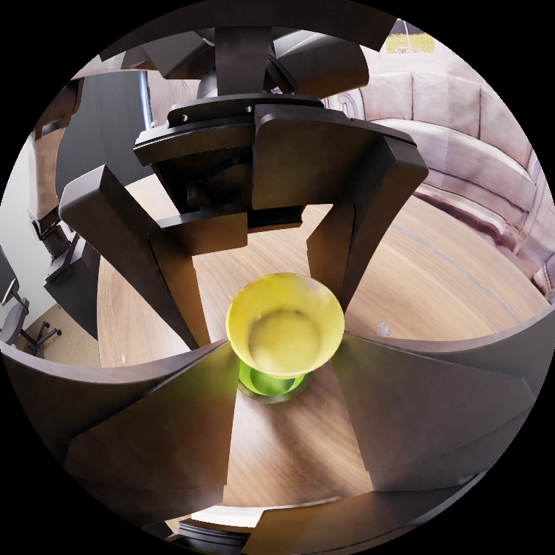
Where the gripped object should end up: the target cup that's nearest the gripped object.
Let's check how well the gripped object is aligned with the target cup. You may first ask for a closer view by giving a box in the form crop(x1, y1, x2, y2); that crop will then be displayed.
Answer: crop(210, 250, 410, 450)
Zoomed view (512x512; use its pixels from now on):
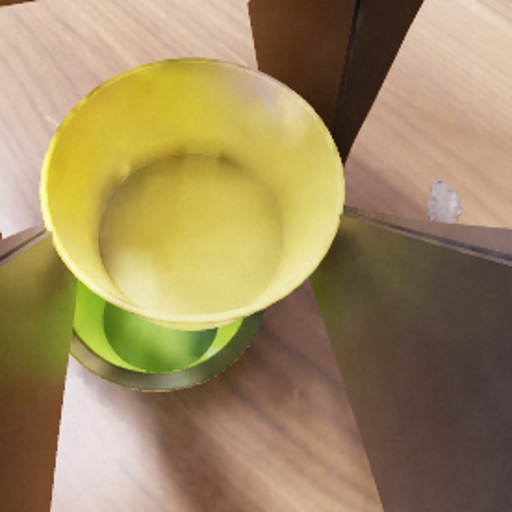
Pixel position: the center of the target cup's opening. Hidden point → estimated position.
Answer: [156, 281]
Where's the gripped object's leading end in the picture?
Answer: [191, 234]
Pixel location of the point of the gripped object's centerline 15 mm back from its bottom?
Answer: [192, 204]
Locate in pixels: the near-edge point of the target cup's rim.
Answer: [158, 372]
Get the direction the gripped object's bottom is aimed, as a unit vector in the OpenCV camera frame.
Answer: [0.02, 0.66, 0.75]
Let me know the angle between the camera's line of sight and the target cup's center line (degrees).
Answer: 20
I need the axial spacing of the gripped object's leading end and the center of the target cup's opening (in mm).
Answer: 22.3
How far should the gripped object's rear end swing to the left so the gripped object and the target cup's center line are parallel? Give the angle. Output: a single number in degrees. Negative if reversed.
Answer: -1
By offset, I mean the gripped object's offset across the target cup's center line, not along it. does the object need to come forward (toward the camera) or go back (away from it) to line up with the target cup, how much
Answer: forward, 2.4 mm
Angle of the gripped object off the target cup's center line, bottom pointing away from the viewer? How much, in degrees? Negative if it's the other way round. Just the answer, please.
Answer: +3
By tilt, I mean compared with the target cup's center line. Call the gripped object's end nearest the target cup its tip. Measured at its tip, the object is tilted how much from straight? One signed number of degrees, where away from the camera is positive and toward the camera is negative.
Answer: +3°
